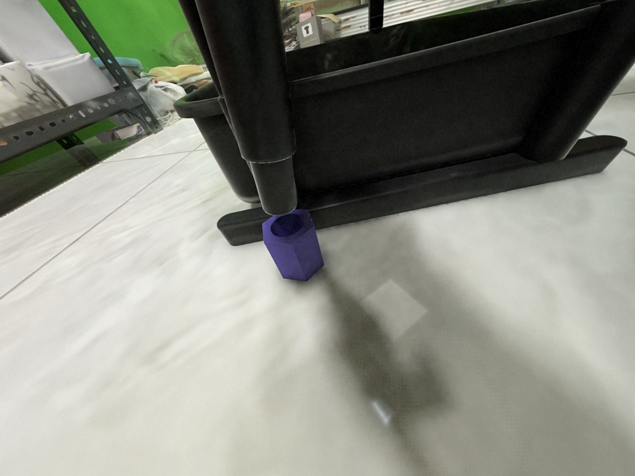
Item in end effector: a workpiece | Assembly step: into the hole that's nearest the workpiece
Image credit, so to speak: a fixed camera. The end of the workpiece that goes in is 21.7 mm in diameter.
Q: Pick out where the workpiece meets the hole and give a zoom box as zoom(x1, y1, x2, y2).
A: zoom(130, 40, 400, 310)
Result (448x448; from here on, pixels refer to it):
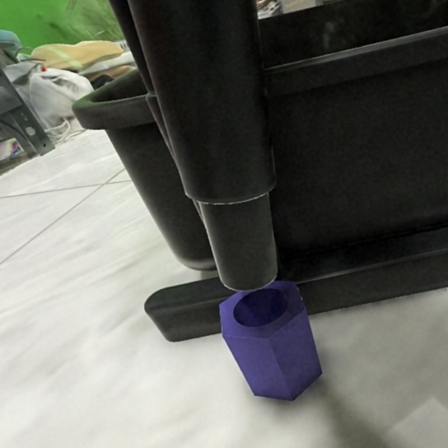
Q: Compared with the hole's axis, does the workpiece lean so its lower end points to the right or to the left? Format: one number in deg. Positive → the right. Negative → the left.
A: -8
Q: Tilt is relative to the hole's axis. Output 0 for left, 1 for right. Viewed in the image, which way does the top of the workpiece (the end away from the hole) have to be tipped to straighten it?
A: 0
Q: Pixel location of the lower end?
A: [249, 275]
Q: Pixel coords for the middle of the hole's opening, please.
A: [260, 306]
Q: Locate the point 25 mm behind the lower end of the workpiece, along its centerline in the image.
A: [236, 212]
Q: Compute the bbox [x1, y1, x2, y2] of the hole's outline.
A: [233, 288, 288, 326]
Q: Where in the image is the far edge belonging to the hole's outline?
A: [254, 290]
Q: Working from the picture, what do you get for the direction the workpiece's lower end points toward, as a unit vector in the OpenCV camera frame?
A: [0.04, 0.72, 0.69]
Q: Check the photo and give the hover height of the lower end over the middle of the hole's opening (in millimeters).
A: 16 mm
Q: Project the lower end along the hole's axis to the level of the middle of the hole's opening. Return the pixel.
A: [261, 306]
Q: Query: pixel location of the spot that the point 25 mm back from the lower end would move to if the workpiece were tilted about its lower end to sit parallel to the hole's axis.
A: [226, 214]
